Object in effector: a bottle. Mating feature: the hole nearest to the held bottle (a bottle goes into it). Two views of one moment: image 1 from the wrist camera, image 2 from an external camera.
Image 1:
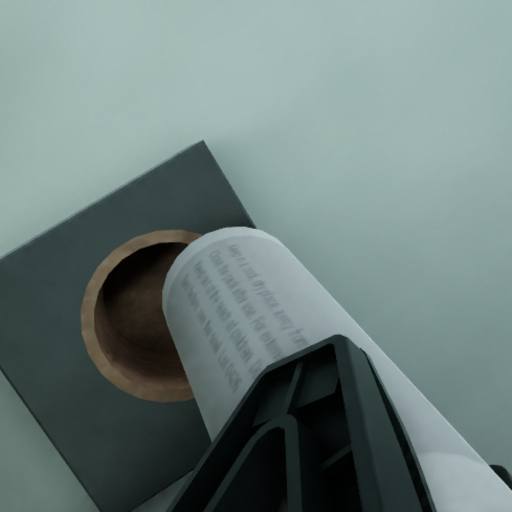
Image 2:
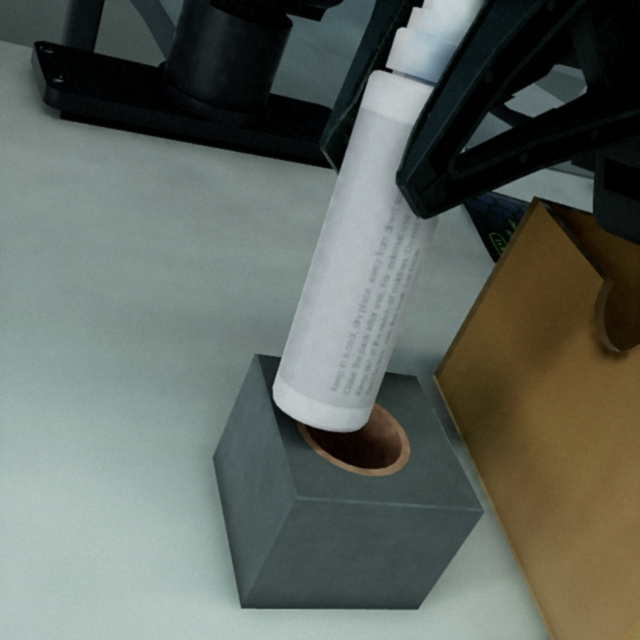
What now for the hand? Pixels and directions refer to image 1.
Tilt the bottle's tail end 7° left and 13° up in the image, pivoting on its leading end. Shift the bottle 11.2 mm left and 5.9 mm down in the image. Then slide it straight in.
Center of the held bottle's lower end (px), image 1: [230, 289]
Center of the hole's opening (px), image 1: [171, 316]
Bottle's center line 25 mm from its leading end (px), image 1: [264, 343]
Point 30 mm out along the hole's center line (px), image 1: [178, 351]
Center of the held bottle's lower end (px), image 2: [318, 410]
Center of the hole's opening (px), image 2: [353, 429]
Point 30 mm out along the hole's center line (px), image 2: [395, 347]
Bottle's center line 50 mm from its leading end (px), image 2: [375, 238]
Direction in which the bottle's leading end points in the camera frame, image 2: [-0.29, 0.91, 0.30]
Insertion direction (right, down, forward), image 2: [-0.35, 0.79, 0.51]
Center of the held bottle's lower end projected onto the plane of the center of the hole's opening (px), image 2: [311, 423]
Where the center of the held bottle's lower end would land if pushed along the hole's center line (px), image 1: [227, 285]
